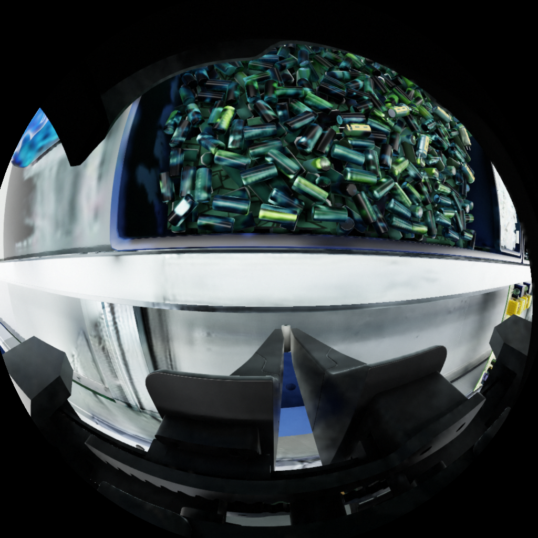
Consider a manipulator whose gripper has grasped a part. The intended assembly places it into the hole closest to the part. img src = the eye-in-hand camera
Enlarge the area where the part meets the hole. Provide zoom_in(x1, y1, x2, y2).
zoom_in(250, 310, 360, 420)
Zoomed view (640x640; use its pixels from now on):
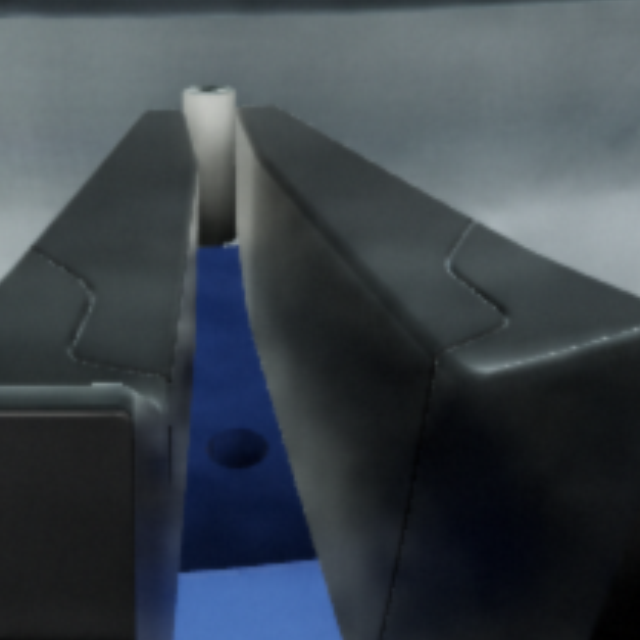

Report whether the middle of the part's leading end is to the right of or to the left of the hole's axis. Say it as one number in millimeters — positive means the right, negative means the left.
-3

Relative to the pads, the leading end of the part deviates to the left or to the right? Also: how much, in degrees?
0°

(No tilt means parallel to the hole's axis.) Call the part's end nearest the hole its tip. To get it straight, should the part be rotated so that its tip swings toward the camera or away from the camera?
Away from the camera

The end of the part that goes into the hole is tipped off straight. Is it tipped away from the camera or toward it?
toward

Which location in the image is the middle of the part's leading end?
[211, 239]

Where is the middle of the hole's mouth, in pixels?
[237, 448]

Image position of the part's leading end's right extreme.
[237, 238]

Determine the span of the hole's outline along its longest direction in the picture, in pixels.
63 px

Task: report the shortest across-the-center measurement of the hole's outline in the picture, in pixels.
40 px

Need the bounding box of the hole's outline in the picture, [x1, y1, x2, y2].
[206, 428, 268, 468]

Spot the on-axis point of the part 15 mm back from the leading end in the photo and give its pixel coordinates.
[208, 89]

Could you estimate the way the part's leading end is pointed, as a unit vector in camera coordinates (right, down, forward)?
[0.03, 0.99, -0.13]

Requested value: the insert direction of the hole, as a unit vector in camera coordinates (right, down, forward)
[0.04, 0.99, 0.14]

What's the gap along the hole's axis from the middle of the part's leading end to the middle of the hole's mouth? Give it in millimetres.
29 mm

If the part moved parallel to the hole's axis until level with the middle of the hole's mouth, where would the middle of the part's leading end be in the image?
[212, 451]
